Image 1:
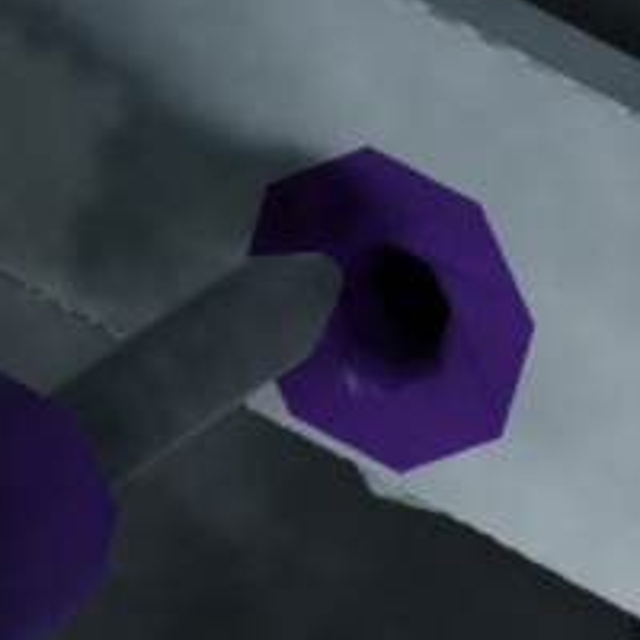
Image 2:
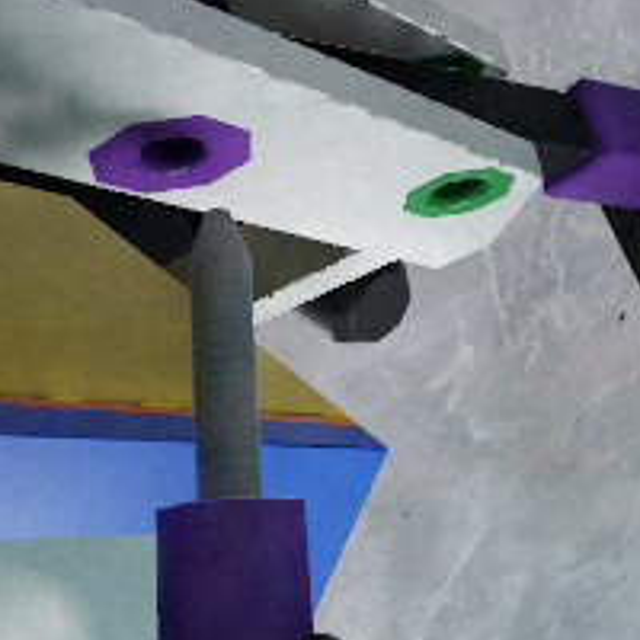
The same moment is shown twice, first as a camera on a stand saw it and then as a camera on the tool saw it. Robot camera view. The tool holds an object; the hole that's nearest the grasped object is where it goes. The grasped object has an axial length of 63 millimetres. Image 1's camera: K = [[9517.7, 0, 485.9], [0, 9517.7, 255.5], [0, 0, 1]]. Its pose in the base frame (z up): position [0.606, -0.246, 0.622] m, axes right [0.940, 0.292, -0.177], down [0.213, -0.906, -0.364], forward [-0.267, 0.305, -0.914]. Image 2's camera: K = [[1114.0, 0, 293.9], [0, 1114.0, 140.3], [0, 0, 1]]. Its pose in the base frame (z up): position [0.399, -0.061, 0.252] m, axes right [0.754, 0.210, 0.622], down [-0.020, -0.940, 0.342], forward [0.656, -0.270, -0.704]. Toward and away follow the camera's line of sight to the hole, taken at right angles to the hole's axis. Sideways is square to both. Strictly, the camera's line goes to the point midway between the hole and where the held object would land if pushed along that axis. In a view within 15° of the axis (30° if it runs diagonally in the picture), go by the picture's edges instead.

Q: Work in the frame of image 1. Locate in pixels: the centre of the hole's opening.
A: (384, 310)
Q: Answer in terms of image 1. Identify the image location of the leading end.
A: (325, 274)
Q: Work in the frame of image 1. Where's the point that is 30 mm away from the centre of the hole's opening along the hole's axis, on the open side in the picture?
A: (85, 499)
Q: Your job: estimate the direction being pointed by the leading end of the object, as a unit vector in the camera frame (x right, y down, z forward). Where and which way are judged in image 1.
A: [0.55, -0.38, 0.75]
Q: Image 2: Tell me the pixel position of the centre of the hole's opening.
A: (172, 156)
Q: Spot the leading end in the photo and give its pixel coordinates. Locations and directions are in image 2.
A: (217, 210)
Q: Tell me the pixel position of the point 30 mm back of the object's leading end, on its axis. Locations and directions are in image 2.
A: (231, 527)
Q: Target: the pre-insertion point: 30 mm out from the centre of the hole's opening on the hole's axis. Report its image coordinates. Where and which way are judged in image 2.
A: (210, 440)
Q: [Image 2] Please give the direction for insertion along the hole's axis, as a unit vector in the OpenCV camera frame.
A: [-0.17, -0.88, 0.44]
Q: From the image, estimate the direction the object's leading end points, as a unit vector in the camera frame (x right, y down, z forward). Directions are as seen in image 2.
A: [-0.07, -0.91, 0.41]
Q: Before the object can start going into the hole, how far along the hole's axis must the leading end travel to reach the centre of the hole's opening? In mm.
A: 9 mm
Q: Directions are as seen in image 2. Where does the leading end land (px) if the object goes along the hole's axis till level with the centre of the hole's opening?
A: (205, 135)
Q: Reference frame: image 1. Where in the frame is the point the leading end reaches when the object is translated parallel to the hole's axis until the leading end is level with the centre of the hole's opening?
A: (408, 222)
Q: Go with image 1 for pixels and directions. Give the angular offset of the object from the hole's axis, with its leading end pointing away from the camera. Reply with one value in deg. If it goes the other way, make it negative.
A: -6
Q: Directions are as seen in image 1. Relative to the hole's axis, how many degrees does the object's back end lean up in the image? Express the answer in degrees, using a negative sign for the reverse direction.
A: -2
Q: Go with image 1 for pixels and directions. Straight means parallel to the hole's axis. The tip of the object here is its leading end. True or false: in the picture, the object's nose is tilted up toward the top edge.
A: True
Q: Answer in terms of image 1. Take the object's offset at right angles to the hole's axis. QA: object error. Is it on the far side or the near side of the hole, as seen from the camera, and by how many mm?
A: Near side, 4 mm
